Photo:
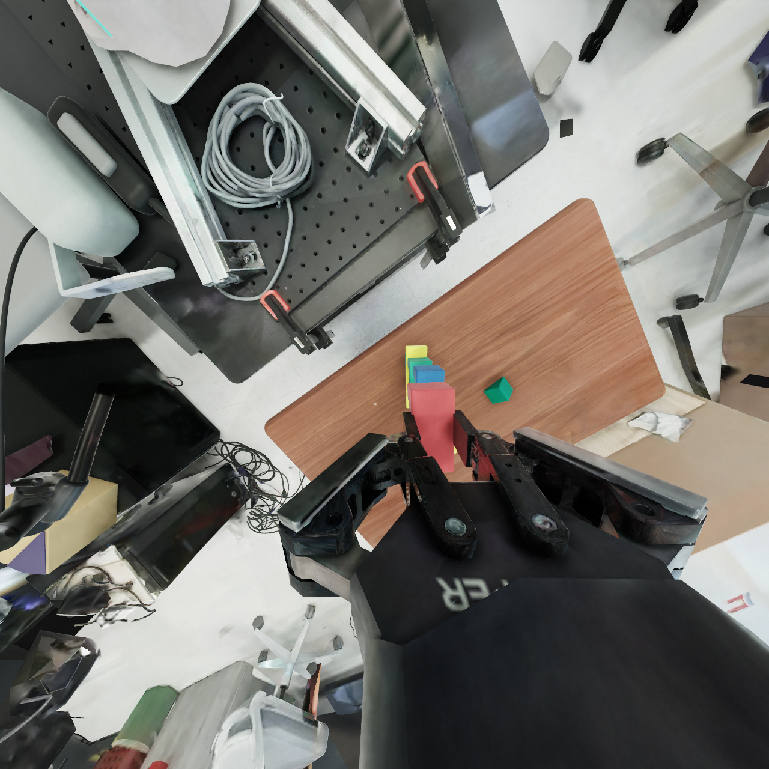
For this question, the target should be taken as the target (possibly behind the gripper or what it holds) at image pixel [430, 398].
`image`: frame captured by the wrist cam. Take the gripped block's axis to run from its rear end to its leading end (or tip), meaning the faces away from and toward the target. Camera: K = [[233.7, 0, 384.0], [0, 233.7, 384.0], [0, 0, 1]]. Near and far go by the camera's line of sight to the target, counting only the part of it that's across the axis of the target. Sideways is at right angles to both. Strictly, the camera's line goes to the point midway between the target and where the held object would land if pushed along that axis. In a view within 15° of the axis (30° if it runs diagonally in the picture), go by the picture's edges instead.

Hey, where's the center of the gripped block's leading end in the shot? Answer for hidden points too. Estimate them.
(426, 419)

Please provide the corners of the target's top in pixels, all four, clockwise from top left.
(416, 371), (445, 370), (442, 424), (415, 425)

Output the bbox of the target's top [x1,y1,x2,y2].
[415, 370, 445, 425]

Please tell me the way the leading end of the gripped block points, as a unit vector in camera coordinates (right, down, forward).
[0.01, -0.16, 0.99]

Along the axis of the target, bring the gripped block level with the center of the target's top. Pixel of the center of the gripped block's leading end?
(416, 395)

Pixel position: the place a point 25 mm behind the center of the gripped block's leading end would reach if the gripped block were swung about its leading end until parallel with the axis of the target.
(432, 434)

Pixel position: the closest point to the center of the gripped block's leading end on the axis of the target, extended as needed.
(443, 423)

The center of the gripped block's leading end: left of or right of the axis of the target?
left

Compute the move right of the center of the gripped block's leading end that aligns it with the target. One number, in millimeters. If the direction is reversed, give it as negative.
11

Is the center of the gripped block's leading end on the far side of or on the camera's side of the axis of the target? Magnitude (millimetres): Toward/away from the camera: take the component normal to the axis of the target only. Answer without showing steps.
camera's side, 10 mm

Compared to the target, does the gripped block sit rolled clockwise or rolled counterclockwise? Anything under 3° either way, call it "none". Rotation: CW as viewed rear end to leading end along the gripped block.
none

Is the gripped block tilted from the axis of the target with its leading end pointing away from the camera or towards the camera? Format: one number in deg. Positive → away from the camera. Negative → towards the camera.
6
